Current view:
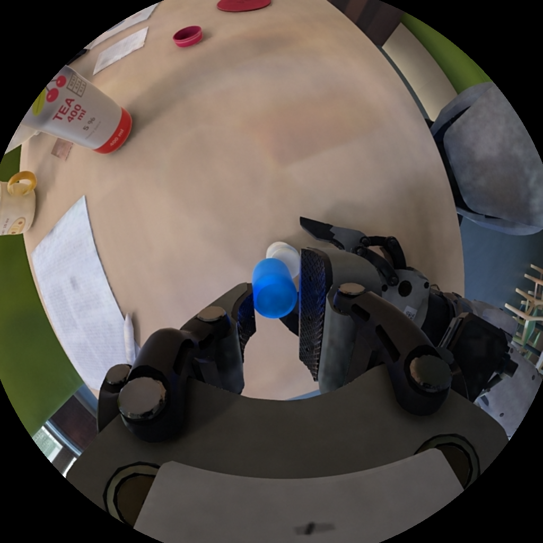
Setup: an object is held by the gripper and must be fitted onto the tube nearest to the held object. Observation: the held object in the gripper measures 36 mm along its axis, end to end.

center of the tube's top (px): (286, 265)
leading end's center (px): (271, 275)
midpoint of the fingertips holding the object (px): (275, 292)
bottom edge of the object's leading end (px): (270, 292)
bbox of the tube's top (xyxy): [270, 249, 301, 280]
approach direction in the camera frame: [-0.04, -0.20, 0.98]
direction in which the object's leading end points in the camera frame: [-0.05, -0.32, 0.95]
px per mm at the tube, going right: 1.4
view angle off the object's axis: 20°
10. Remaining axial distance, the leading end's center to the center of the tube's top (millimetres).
Can't tell exactly when looking along the axis: roughly 1 to 16 mm. A look from the side would settle it.
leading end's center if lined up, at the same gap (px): (287, 266)
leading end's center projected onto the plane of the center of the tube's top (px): (270, 274)
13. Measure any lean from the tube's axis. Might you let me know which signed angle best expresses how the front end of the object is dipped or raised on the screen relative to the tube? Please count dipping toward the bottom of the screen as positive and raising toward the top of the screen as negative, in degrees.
-7°
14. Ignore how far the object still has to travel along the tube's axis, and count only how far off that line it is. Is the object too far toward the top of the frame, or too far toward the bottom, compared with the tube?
Too far toward the bottom
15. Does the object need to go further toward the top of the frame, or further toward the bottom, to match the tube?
Further toward the top
